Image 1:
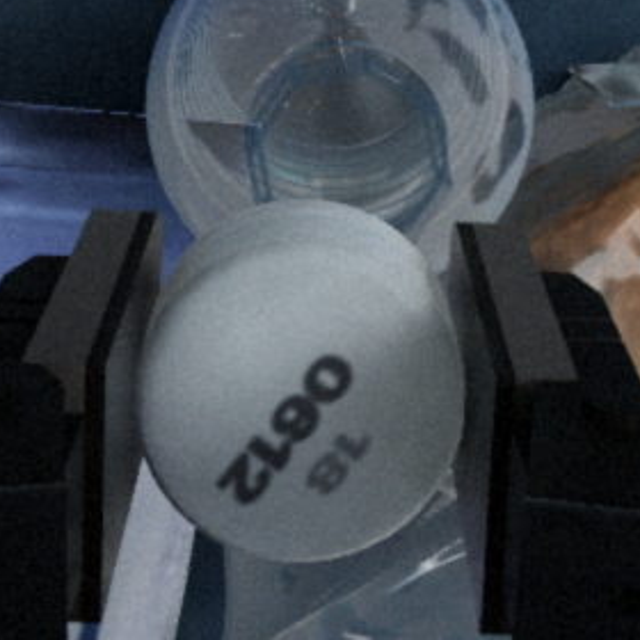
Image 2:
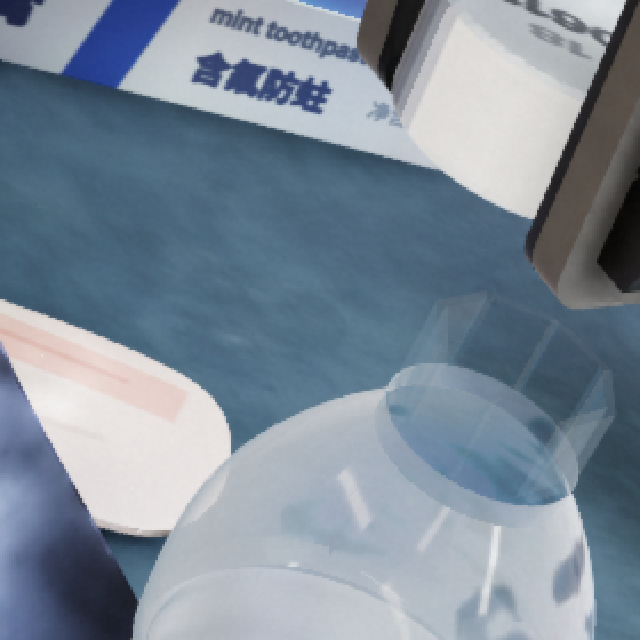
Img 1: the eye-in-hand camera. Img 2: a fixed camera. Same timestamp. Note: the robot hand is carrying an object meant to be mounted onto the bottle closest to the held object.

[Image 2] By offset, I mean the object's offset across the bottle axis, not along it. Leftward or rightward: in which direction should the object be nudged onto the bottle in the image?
Rightward
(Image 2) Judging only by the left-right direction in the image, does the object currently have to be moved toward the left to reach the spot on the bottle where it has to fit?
No
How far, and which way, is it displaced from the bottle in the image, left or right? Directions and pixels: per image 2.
12.2 mm left
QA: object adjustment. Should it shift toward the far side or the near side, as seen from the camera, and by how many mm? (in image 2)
Far side, 6.3 mm
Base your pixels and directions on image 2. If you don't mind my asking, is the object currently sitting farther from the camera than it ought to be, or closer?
closer
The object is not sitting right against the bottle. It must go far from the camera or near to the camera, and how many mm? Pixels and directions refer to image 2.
Far from the camera, by 6.3 mm.
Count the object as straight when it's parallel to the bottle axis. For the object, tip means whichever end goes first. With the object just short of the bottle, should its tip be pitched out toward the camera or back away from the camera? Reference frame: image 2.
Out toward the camera
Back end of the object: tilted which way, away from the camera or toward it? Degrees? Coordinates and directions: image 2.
Toward the camera, 2°
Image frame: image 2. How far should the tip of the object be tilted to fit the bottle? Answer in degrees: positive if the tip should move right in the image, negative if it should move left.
-2°
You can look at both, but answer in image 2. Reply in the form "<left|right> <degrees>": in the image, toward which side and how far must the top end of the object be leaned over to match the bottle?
right 2
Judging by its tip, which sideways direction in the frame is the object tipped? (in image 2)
Right
